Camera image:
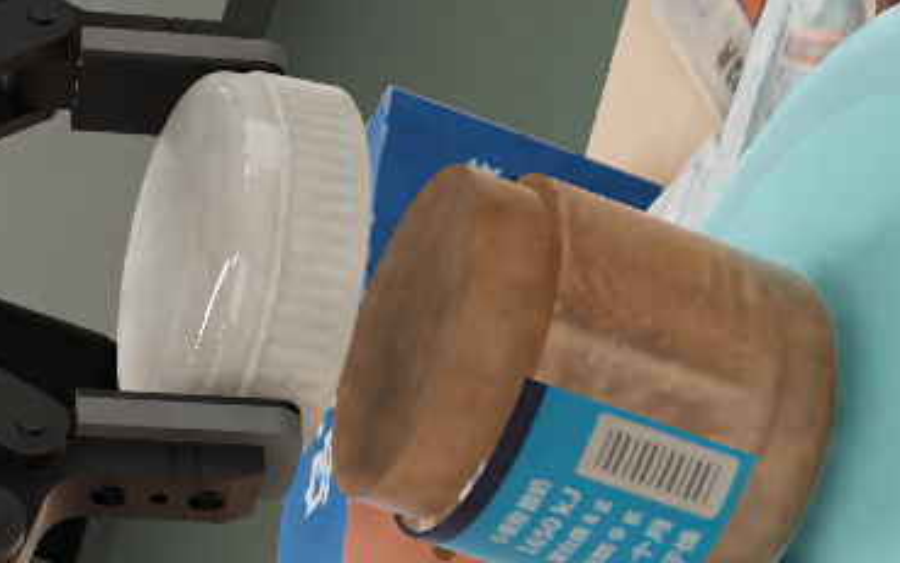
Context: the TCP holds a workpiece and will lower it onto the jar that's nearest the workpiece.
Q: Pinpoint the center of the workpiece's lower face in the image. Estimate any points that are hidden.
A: [300, 281]

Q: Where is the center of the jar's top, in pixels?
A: [402, 328]

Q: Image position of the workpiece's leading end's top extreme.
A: [337, 87]

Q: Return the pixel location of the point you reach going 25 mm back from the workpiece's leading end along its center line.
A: [165, 257]

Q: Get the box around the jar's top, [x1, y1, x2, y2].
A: [330, 163, 479, 499]

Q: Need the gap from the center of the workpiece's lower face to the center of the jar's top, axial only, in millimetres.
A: 18.5 mm

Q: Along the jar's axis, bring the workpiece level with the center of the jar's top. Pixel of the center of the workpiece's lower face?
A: [395, 314]

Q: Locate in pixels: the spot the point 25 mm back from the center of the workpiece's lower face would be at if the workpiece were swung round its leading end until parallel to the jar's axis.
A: [168, 235]

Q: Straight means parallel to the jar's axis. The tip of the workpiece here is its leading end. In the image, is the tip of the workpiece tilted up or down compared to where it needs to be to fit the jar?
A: up

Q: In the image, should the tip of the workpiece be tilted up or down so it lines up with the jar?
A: down

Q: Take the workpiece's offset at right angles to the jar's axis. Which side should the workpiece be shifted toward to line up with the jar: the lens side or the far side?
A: the lens side

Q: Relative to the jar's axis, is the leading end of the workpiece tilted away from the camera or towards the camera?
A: Away

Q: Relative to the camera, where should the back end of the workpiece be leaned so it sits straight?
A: Away from the camera
